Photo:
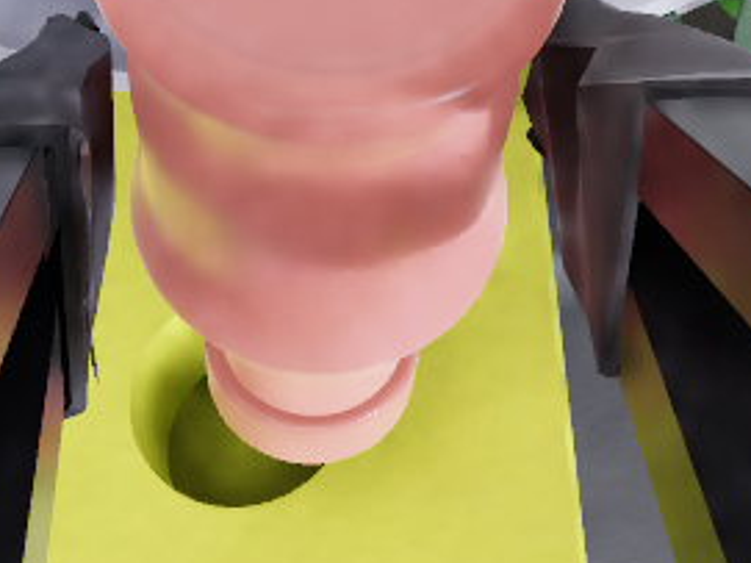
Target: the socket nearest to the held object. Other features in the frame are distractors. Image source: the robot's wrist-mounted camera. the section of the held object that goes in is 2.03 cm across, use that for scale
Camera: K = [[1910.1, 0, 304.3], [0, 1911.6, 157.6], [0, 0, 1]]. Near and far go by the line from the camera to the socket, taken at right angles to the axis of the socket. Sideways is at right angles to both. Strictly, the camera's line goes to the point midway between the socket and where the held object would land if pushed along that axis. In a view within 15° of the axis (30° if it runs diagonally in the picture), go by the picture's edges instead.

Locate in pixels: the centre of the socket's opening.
[239, 396]

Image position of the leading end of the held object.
[310, 370]

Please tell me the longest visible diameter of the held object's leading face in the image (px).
206 px

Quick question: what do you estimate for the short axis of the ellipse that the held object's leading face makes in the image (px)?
189 px

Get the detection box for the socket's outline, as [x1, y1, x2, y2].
[129, 291, 351, 506]

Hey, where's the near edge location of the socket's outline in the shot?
[289, 493]

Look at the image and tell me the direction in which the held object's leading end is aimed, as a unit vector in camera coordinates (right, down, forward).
[-0.01, 0.50, 0.87]

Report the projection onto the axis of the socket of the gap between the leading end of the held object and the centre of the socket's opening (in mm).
7.0 mm

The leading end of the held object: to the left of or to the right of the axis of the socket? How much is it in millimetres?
Right, 7.5 mm

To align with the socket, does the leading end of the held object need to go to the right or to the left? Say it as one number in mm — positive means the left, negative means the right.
7.5

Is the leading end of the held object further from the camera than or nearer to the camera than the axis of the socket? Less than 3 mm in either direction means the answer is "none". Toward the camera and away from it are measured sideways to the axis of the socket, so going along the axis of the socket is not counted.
Nearer

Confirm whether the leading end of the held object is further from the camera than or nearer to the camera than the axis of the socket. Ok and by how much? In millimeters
Nearer, 3.8 mm

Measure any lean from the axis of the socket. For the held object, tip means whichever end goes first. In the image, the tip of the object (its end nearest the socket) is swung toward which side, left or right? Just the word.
left

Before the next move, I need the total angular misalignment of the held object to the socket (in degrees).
11°
